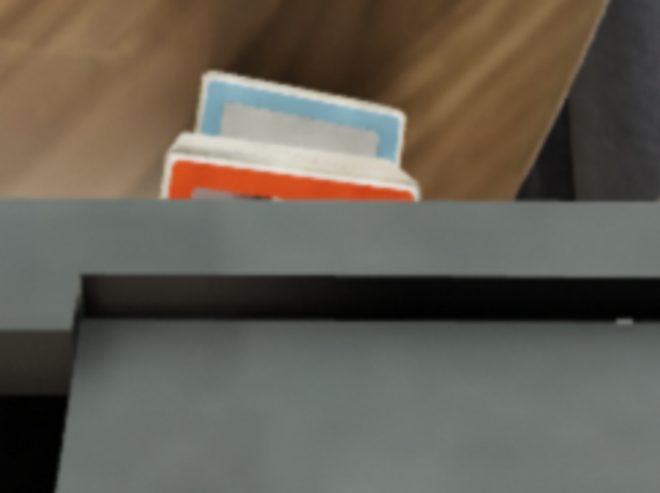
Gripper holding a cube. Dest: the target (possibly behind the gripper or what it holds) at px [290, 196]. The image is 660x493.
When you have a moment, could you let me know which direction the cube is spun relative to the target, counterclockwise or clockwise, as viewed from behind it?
Counterclockwise
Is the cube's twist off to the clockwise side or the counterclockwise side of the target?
counterclockwise
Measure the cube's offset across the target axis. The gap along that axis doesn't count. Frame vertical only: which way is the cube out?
Toward the bottom
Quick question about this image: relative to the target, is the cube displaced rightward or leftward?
It's displaced leftward.
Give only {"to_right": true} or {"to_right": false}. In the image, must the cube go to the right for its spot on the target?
{"to_right": true}
